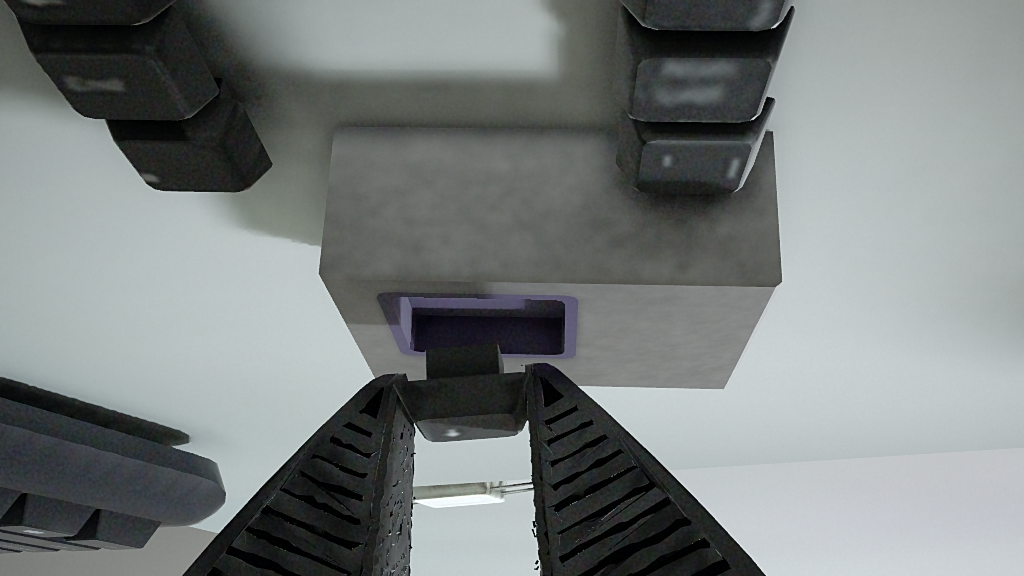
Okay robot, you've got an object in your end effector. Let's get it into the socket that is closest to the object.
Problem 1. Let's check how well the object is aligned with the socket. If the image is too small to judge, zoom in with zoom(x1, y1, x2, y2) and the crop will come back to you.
zoom(290, 110, 670, 490)
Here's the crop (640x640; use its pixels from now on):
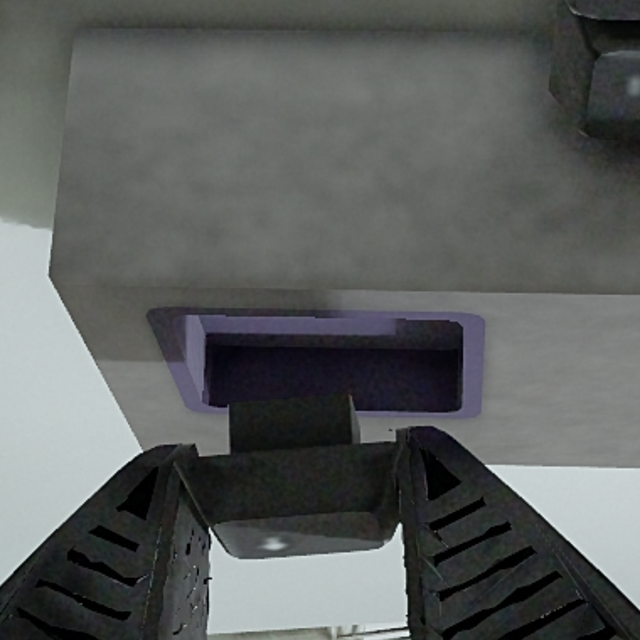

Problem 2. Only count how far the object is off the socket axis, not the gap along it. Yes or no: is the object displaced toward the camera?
Yes

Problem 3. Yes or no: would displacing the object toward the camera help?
No

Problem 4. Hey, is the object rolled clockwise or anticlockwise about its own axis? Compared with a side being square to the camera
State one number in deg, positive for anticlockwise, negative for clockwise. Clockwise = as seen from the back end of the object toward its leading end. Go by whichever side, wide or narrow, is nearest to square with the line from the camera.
6

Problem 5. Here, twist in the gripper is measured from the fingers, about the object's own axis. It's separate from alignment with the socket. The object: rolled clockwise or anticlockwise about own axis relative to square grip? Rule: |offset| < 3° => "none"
none

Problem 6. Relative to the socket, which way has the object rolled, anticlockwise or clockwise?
Anticlockwise

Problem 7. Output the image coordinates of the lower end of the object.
[295, 416]

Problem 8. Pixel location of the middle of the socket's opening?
[324, 367]

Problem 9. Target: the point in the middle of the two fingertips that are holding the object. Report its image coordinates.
[299, 456]

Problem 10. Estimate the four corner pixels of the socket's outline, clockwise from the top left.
[166, 314], [463, 320], [462, 413], [204, 407]

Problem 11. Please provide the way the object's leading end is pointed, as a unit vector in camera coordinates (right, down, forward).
[-0.06, -0.93, 0.35]

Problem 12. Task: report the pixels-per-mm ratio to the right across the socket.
11.7

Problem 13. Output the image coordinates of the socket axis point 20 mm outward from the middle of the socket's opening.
[313, 598]

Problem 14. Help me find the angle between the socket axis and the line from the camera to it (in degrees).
71°

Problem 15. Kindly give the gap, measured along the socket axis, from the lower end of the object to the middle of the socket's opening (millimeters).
5.5 mm

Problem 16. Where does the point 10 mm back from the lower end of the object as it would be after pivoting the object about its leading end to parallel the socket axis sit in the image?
[289, 534]

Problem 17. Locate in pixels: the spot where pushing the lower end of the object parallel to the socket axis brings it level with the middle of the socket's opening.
[298, 354]
